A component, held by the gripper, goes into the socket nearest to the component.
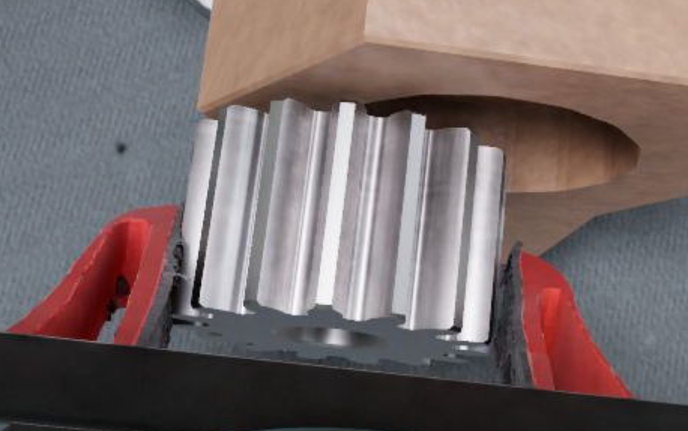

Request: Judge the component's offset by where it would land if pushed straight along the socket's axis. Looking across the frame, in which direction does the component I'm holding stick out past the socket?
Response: To the left.
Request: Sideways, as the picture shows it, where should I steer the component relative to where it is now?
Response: Further right
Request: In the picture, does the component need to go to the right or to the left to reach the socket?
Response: It needs to go to the right.
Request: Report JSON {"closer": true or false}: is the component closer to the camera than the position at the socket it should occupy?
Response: {"closer": true}
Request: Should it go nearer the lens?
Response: No
